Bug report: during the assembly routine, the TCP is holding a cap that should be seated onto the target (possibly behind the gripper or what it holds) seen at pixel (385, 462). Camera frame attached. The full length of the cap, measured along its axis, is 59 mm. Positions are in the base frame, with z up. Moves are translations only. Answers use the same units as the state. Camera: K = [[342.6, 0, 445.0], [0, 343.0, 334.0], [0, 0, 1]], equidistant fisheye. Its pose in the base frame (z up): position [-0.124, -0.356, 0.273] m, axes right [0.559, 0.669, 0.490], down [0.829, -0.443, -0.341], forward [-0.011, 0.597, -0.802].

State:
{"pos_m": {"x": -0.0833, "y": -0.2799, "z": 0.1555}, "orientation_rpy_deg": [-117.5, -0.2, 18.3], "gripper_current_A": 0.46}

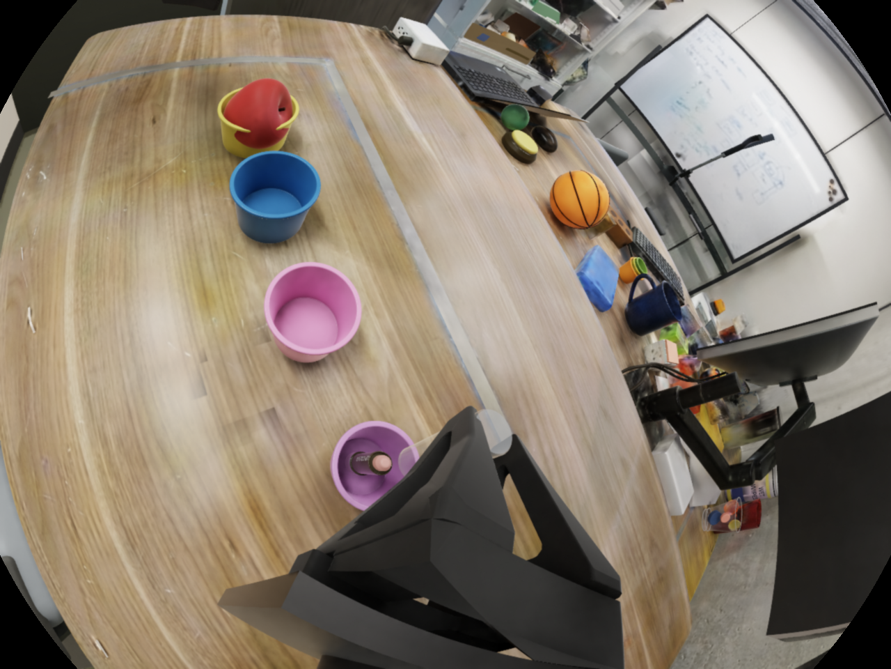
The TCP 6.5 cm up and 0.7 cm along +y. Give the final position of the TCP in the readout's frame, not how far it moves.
{"x": -0.0833, "y": -0.2729, "z": 0.2205}

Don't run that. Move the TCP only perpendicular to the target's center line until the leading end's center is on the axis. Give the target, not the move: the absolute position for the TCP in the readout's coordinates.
{"x": -0.0863, "y": -0.2818, "z": 0.1555}
